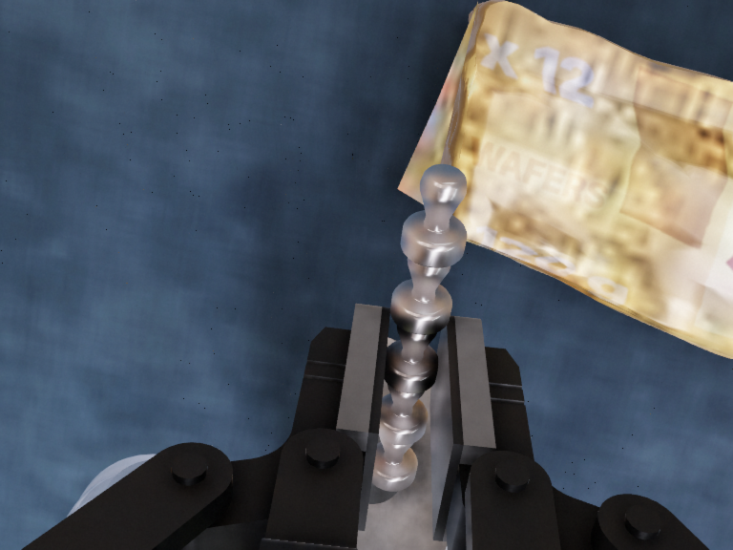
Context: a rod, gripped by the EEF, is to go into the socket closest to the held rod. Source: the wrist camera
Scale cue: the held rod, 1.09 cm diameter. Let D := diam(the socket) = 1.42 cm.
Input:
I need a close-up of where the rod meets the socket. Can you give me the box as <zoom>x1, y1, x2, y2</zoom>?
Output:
<zoom>260, 340, 460, 540</zoom>
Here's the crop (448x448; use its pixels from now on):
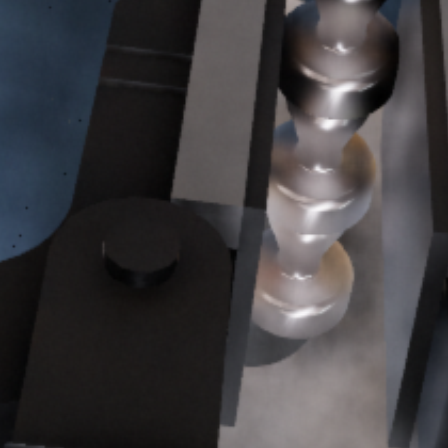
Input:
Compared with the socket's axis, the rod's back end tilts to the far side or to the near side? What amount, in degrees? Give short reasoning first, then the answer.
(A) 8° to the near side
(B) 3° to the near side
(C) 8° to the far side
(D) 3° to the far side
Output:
If it were straight, the rod would be seen about 29° from end-on
It's seen about 37° from end-on
Its back end leans 37 - 29 = 8° to the far side, so its leading end points to the near side
Answer: C
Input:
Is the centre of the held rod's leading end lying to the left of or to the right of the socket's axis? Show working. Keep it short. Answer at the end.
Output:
Leading end at (292, 295), socket at (247, 299)
Gap along the axis ≈ 1.6 mm
Pushed straight in, it lands at (290, 303)
Its miss has a component of 43.2 px right
Scale that way ≈ 10.2 px/mm
Offset = 43.2 / 10.2 = 4.2 mm
Answer: Right
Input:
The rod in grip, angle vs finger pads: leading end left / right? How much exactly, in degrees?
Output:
0°
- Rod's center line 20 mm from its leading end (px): (317, 161)
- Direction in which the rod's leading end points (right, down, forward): [-0.09, 0.75, 0.65]
